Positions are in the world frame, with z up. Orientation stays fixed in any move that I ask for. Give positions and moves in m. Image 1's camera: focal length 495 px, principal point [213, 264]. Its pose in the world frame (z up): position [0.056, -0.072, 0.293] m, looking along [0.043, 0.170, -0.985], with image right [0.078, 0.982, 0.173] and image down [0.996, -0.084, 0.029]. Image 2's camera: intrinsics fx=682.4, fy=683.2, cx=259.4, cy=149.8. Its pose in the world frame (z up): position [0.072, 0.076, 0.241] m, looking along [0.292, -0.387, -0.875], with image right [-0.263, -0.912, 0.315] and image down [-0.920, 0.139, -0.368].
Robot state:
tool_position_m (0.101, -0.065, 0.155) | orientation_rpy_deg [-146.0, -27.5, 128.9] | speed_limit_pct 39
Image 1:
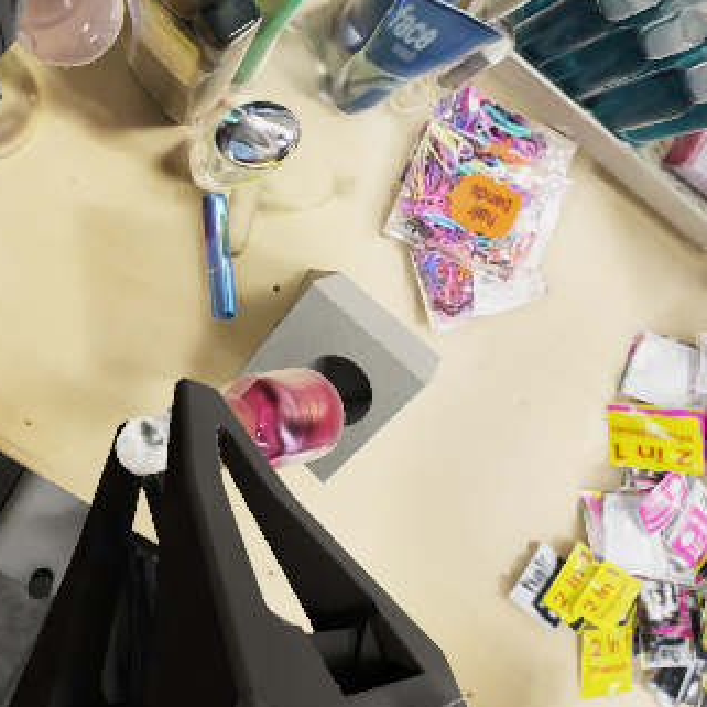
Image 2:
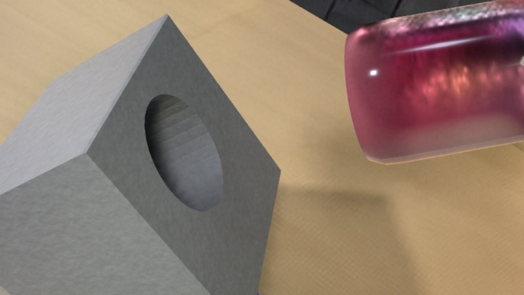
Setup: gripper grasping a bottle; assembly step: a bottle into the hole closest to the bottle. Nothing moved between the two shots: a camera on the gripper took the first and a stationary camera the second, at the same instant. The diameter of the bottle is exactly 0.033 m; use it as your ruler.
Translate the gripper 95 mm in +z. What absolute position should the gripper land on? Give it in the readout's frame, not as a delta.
(0.101, -0.065, 0.250)

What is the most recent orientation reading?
[-146.0, -27.5, 128.9]
